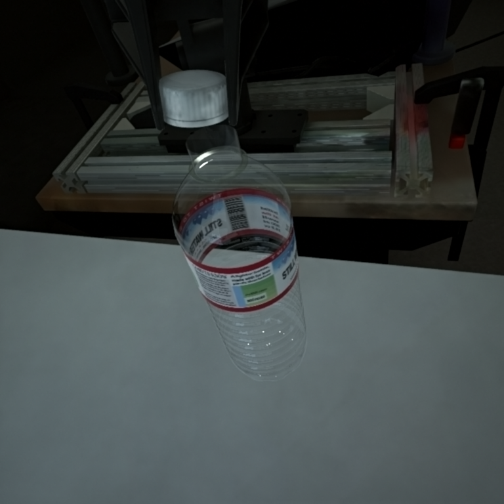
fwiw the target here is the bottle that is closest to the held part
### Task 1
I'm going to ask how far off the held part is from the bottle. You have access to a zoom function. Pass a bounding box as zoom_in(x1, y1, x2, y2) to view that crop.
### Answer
zoom_in(120, 10, 340, 230)
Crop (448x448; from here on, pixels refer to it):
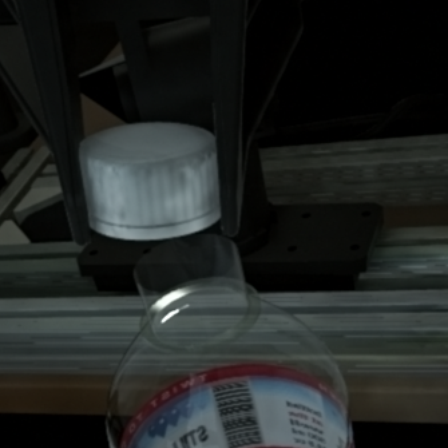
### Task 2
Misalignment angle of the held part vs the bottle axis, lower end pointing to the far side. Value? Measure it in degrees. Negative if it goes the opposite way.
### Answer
-5
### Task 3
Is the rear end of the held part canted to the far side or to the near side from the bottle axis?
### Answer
Far side
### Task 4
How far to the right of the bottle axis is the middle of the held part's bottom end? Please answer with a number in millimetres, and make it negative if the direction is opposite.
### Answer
-3
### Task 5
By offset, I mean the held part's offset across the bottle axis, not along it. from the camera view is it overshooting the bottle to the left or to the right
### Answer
to the left
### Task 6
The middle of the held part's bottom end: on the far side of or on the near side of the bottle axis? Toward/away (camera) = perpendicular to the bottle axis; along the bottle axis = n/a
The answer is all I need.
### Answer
Near side
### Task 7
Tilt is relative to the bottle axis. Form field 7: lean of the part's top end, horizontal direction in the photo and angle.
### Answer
Right, 10°
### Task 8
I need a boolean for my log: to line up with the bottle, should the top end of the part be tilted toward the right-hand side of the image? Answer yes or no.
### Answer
no
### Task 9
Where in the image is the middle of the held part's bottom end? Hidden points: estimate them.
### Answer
(155, 212)
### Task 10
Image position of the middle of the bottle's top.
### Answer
(199, 311)
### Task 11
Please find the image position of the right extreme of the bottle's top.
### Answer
(259, 294)
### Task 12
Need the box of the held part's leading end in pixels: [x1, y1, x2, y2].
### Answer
[86, 188, 223, 239]
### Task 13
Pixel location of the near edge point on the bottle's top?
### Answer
(209, 345)
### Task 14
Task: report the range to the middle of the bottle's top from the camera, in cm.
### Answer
20.8 cm
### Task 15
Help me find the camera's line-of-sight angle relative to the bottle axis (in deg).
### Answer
58°
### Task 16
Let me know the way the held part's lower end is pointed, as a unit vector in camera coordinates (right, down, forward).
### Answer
[0.03, 0.78, 0.63]
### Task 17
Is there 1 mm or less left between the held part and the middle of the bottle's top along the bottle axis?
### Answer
No
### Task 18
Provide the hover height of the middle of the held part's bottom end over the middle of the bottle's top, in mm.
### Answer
30 mm
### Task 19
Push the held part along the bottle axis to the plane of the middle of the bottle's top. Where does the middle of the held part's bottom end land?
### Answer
(189, 329)
